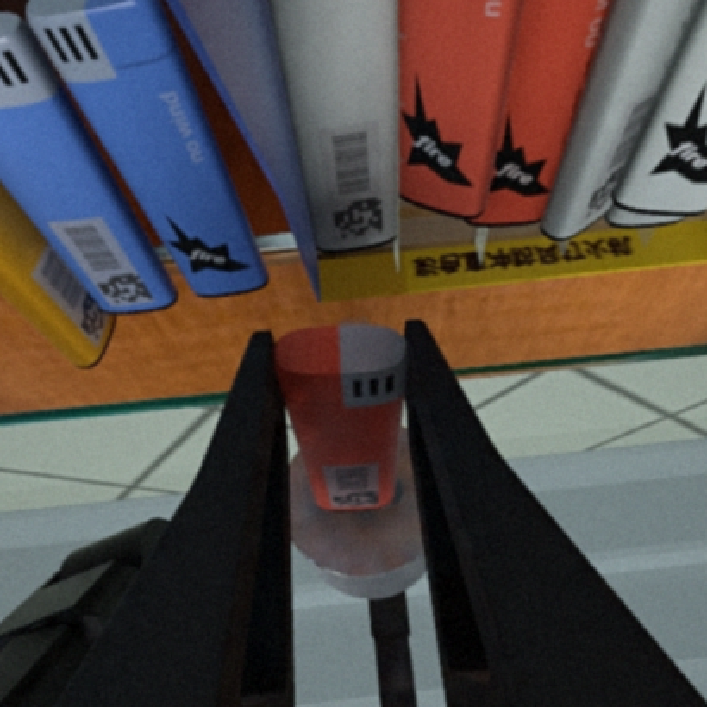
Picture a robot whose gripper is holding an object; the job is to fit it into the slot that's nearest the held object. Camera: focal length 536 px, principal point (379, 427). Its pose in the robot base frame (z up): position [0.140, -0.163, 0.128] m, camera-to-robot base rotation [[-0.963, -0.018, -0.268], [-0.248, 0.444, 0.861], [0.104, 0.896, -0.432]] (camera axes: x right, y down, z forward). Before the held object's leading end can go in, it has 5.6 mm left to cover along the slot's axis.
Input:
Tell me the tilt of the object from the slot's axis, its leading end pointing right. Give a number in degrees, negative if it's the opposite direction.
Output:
-3
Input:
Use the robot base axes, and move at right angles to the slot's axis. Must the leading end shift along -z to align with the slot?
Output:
Yes
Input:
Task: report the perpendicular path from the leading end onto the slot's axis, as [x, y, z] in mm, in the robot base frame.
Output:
[-2.5, -0.8, -2.4]
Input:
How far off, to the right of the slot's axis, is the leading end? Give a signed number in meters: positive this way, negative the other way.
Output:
-0.0029
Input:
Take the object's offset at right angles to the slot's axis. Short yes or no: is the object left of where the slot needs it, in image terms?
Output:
Yes
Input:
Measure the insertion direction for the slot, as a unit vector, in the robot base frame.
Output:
[-0.29, 0.96, 0.00]
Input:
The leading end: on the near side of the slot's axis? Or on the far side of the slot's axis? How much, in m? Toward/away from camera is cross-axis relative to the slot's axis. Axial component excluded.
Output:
Near side, 0.0020 m
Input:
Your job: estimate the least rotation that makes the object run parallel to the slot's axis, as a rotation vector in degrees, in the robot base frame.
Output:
[0, 0, 3]
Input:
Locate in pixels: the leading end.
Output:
(354, 494)
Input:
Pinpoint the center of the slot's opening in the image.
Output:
(363, 492)
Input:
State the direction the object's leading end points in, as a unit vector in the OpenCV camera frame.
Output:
[-0.01, 0.44, 0.90]
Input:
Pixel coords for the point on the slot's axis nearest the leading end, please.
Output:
(362, 486)
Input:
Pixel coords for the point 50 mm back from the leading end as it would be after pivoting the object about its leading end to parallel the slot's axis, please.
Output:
(335, 425)
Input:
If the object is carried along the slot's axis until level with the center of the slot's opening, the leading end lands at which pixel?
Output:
(356, 500)
